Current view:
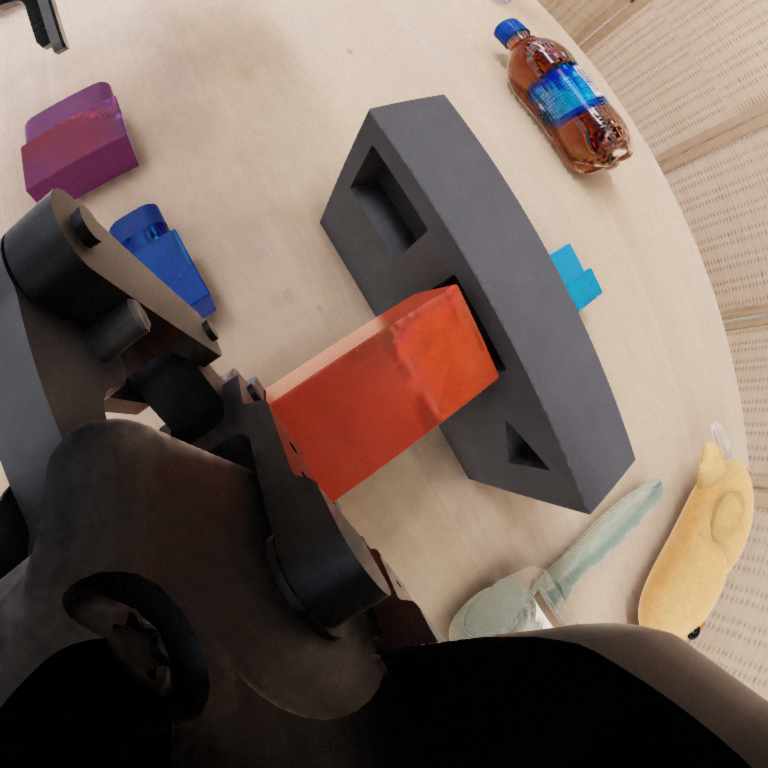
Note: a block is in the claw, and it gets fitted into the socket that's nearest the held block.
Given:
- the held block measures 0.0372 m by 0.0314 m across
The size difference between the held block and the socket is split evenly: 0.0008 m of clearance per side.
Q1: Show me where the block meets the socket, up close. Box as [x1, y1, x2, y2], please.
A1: [220, 170, 550, 500]
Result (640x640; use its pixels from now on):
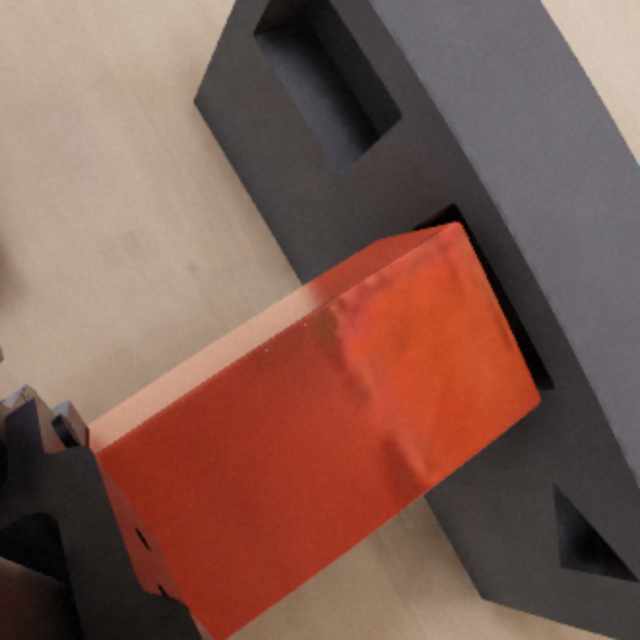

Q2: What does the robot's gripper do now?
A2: Swing the block's rear end 3° towards the camera, pivoting on its leading end. Roll it 9° counterclockwise, as seen from its rear end. Shift the block 2.6 mm away from the camera. Then slide it straight in.

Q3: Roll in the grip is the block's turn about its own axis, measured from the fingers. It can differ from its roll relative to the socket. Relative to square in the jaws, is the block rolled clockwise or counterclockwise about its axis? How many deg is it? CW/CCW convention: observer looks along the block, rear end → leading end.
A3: counterclockwise, 1°

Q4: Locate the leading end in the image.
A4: [459, 313]

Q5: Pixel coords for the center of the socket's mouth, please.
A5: [462, 311]

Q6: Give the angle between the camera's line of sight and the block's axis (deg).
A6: 62°

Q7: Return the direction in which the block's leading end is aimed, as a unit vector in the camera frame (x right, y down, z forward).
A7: [0.80, -0.55, 0.25]

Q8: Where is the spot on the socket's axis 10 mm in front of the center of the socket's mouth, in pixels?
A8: [425, 335]

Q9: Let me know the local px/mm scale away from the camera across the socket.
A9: 2.6

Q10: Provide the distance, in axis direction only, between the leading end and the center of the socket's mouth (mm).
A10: 2.3 mm

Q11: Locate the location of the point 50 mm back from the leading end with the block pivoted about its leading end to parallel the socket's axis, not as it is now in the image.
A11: [245, 449]

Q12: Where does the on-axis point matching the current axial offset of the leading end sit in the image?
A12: [454, 317]

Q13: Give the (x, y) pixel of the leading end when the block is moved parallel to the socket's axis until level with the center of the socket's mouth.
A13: [468, 307]
